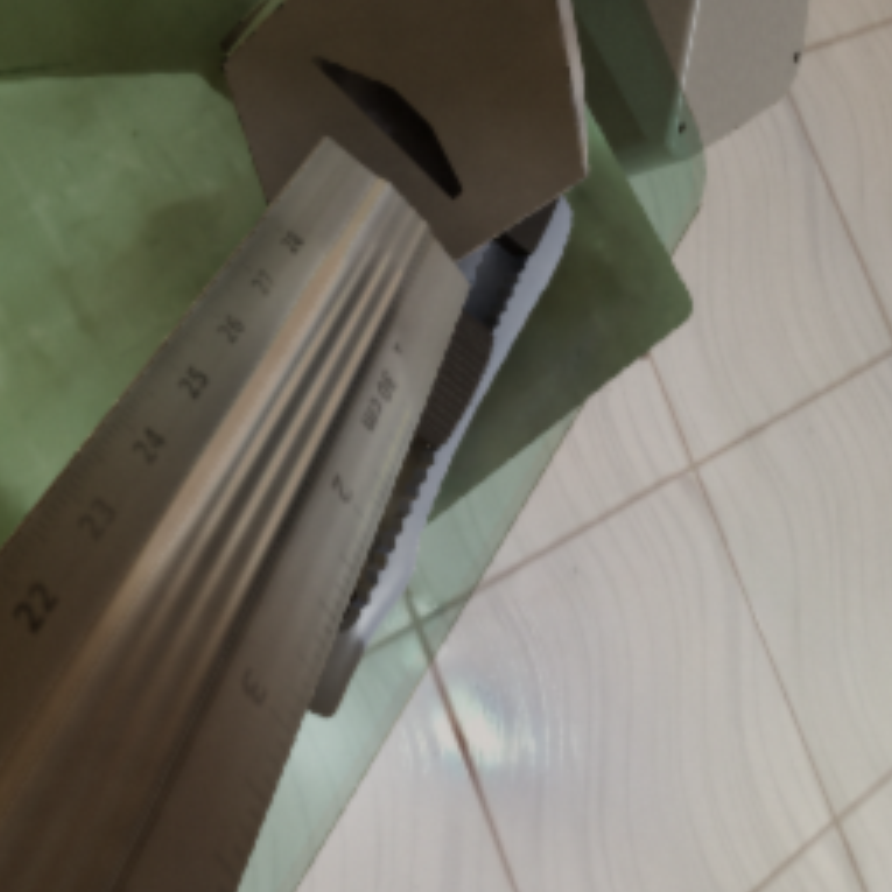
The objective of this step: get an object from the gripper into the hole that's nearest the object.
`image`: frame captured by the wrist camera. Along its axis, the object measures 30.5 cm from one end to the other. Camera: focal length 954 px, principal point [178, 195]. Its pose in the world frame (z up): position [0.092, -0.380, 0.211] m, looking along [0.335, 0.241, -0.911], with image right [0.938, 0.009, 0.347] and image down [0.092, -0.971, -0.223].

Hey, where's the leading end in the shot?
[402, 208]
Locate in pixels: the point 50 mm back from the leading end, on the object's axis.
[283, 422]
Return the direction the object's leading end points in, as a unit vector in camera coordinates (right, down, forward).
[0.44, -0.46, 0.77]
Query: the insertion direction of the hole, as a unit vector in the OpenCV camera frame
[0.32, -0.49, 0.81]
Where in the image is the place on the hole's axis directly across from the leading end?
[372, 196]
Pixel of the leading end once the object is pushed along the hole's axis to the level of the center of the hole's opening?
[423, 129]
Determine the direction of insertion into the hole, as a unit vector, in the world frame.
[0.53, 0.67, -0.52]
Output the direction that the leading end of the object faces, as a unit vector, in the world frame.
[0.63, 0.64, -0.45]
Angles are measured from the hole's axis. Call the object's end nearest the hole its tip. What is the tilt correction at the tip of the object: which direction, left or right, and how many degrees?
Left, 7°
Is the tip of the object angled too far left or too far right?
Too far right
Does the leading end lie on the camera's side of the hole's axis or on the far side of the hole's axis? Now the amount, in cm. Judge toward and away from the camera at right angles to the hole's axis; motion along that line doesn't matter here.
Far side, 0.07 cm
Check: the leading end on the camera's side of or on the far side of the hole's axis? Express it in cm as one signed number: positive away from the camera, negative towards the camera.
0.07
